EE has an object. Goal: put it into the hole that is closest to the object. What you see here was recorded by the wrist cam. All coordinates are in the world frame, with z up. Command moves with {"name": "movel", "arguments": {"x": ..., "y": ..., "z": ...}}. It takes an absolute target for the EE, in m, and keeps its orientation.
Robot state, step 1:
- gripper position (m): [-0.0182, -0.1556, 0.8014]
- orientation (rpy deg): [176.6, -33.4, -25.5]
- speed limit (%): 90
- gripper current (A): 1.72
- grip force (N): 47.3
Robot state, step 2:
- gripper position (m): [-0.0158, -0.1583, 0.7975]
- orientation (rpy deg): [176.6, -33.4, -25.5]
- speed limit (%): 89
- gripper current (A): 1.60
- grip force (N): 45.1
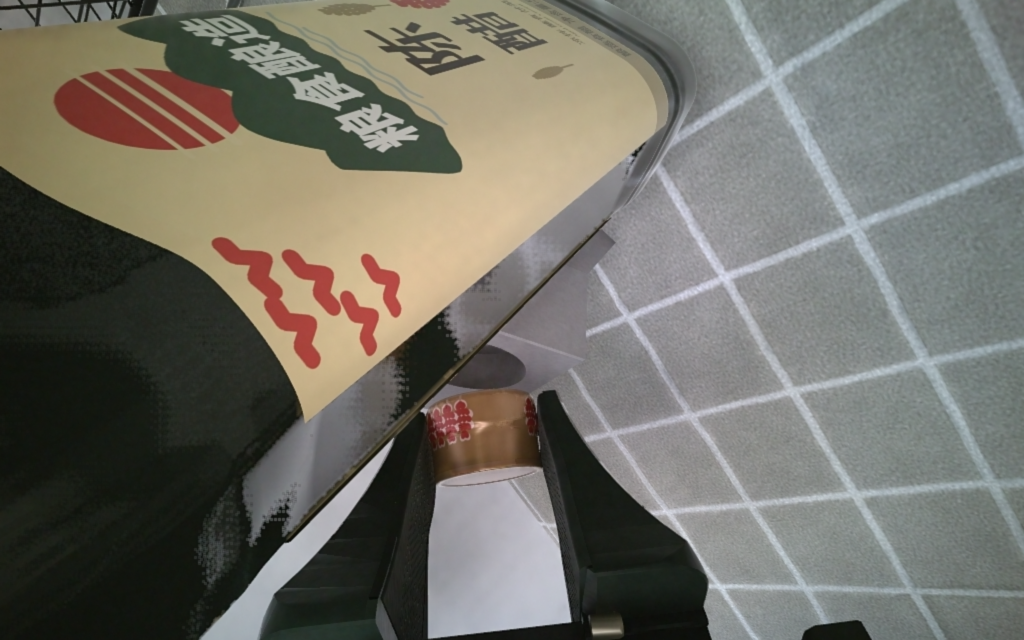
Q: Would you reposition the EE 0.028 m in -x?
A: {"name": "movel", "arguments": {"x": -0.0438, "y": -0.1583, "z": 0.7975}}
